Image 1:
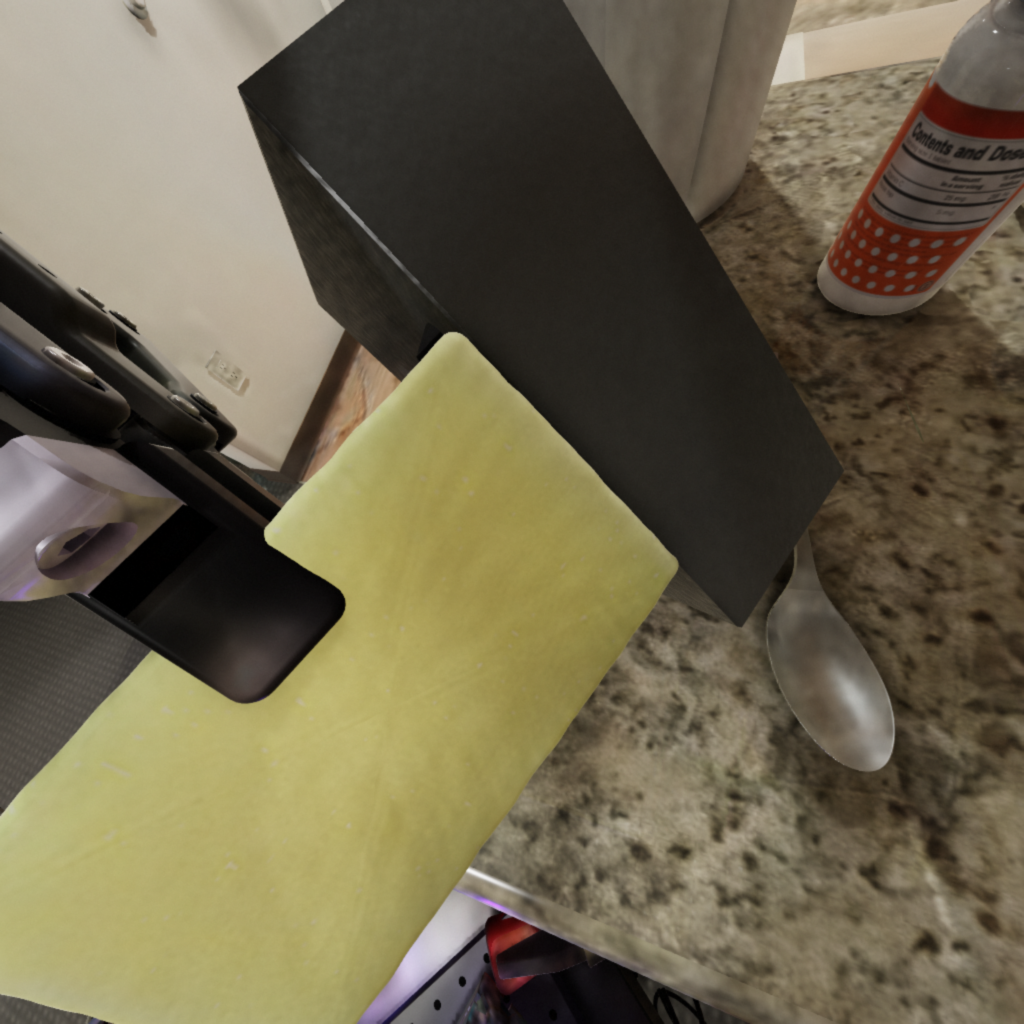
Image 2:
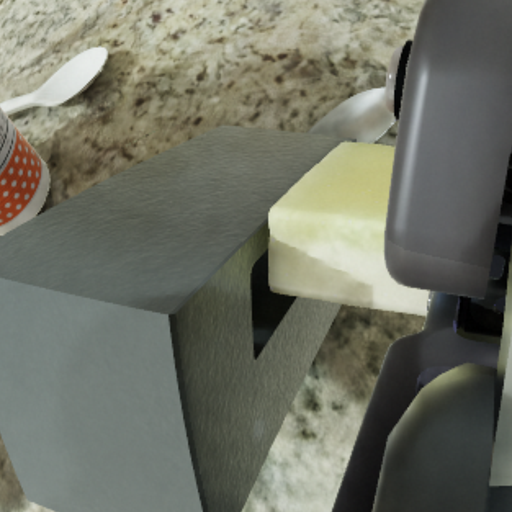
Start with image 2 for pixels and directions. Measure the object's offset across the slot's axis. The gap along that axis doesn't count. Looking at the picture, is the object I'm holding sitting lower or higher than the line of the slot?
higher

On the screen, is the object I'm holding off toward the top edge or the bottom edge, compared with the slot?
top

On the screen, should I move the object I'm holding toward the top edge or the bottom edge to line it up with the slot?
bottom

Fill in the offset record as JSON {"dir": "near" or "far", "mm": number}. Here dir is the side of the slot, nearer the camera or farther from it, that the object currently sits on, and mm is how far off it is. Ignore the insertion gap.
{"dir": "near", "mm": 2.3}

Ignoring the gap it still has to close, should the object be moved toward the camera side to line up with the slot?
No

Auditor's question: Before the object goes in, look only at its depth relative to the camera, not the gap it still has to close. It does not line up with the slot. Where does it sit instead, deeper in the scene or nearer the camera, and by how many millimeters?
Nearer the camera, 2.3 mm
